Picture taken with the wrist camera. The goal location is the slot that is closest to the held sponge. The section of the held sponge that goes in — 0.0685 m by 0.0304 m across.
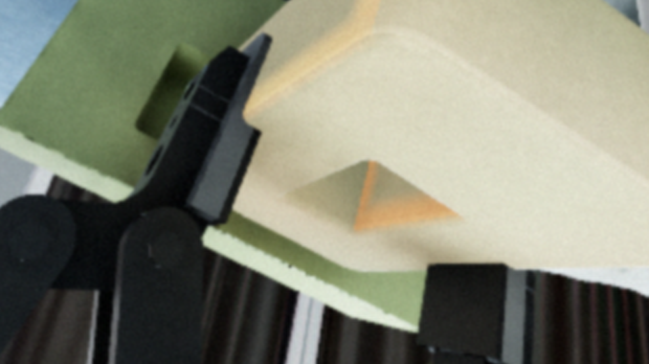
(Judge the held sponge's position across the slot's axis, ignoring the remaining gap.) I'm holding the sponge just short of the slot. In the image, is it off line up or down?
down
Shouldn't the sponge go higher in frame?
Yes
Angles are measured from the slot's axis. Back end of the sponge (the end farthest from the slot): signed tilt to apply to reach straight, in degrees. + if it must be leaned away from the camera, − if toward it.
-4°
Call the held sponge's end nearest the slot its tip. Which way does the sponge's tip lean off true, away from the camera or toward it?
Toward
